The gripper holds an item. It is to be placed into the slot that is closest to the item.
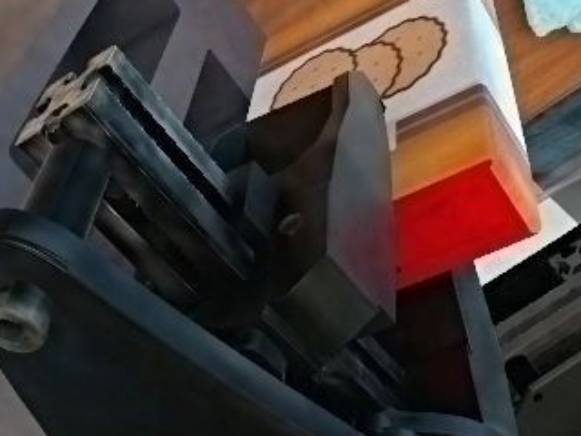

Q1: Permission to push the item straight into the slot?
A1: No. Tilt the item's tail end 2° further from the camera, pivoting on its leading end. Shift the item 3.3 mm toward the top of the picture and 4.8 mm nearer to the camera. Then guide it straight in.
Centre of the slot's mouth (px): [205, 176]
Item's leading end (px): [265, 167]
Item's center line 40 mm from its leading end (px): [454, 78]
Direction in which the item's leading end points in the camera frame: [-0.87, 0.41, 0.28]
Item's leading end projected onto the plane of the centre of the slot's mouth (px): [223, 187]
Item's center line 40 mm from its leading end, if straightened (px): [454, 76]
